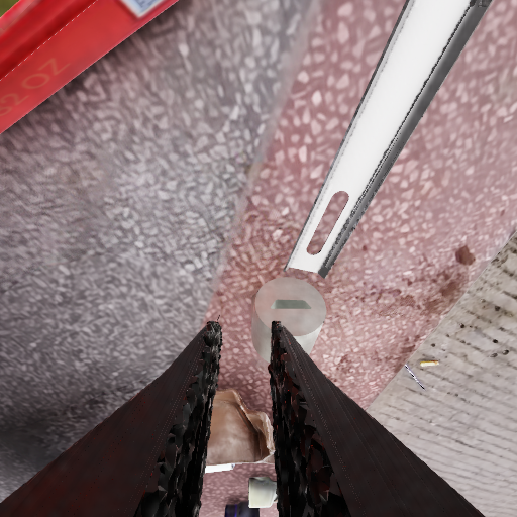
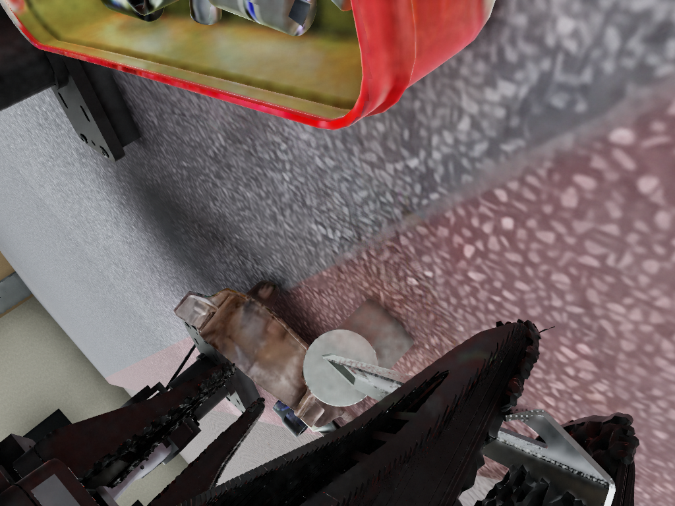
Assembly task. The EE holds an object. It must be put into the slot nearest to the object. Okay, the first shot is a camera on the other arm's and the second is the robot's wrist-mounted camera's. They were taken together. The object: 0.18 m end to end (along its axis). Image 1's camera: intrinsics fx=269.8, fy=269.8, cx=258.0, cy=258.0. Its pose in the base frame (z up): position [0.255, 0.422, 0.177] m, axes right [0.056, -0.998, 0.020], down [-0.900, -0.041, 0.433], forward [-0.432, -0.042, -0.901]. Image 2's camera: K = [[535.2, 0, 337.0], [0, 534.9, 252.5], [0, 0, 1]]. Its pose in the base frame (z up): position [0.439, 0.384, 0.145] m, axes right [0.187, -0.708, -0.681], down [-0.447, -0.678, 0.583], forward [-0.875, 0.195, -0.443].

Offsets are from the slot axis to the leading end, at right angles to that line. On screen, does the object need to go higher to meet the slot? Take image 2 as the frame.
Yes

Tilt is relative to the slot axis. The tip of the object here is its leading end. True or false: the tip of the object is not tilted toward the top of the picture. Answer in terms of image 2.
False

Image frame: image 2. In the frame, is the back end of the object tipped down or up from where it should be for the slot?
down

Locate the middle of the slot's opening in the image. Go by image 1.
[290, 304]

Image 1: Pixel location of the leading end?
[303, 271]

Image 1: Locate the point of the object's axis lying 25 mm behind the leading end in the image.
[325, 229]

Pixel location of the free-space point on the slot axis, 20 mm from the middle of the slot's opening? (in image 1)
[296, 280]

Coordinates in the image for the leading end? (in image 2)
[342, 369]

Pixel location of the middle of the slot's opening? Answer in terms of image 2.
[340, 367]

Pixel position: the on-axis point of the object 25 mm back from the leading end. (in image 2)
[353, 373]

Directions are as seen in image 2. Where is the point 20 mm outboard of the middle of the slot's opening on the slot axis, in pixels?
[338, 366]

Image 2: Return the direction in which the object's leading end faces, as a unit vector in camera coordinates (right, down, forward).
[-0.17, 0.14, 0.97]

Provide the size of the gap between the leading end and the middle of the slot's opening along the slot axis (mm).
26.2

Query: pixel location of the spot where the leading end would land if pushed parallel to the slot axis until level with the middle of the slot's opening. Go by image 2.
[344, 370]

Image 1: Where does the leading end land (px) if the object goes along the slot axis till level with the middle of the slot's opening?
[295, 303]

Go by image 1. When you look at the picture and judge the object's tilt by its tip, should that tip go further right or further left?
The tip should go further right.

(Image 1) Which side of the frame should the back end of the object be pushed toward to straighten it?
Left
